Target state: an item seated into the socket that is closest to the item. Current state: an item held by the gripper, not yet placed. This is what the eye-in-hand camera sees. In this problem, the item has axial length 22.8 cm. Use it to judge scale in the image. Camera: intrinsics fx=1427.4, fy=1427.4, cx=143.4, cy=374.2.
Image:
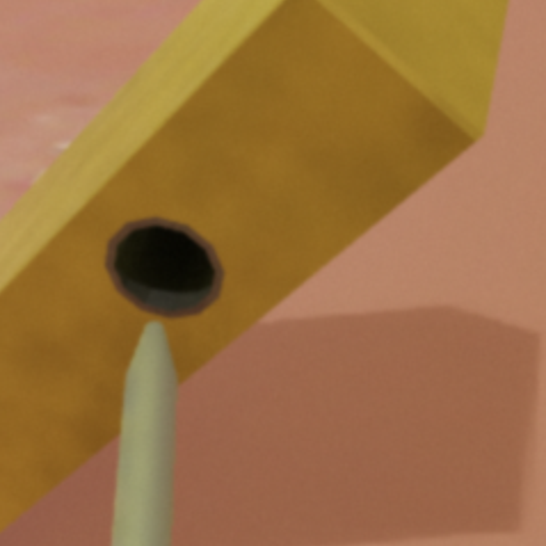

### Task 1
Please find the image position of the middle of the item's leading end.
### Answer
(154, 328)
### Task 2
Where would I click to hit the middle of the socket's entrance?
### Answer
(163, 269)
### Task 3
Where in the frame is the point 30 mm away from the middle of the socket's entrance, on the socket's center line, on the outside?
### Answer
(58, 507)
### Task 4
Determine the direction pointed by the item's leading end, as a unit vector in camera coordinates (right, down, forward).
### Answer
[0.04, -0.61, 0.79]
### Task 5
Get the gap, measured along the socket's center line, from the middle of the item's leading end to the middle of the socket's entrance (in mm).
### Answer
9 mm
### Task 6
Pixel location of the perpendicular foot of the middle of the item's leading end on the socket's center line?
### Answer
(135, 332)
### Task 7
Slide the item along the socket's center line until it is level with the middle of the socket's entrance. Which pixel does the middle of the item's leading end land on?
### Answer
(181, 265)
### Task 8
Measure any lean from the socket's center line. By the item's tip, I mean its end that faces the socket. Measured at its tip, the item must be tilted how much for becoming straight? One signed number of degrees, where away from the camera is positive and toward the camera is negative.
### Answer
-7°
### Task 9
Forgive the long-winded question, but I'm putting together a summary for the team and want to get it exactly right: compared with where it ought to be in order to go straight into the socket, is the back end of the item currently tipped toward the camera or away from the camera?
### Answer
Toward
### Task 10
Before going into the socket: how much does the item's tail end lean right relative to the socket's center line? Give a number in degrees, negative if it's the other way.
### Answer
+11
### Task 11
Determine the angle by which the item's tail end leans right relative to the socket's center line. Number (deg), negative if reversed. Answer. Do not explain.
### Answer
+11
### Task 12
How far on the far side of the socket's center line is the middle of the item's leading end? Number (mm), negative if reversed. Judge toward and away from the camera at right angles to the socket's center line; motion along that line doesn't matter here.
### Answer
-1
